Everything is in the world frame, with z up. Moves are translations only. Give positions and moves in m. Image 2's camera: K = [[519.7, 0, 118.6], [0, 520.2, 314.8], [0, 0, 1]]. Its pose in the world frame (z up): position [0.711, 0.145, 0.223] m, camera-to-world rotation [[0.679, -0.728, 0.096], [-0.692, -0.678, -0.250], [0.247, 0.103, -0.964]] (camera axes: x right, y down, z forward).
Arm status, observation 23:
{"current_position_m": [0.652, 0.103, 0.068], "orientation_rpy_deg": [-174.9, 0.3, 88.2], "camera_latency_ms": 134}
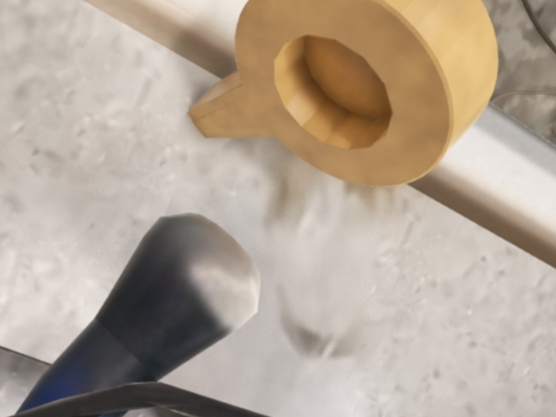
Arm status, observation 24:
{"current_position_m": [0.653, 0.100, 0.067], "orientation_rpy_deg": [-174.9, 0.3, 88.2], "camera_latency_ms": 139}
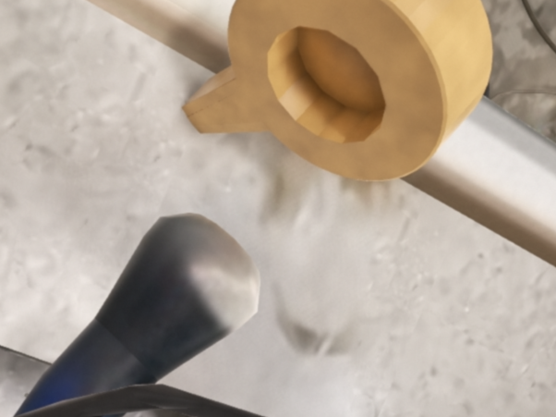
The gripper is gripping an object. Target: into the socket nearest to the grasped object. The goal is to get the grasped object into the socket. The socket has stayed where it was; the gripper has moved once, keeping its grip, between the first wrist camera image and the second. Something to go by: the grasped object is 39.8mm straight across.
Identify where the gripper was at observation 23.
[0.652, 0.103, 0.068]
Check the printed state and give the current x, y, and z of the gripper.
[0.653, 0.100, 0.067]
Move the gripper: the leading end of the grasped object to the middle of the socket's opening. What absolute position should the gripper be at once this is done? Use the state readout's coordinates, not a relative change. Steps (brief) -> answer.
Now at [0.653, 0.100, 0.067]
Move by [0.055, 0.011, 0.001]
x: 0.653 + 0.055 = 0.708
y: 0.100 + 0.011 = 0.111
z: 0.067 + 0.001 = 0.068
Answer: [0.708, 0.111, 0.068]
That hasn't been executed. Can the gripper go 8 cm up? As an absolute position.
[0.653, 0.100, 0.147]
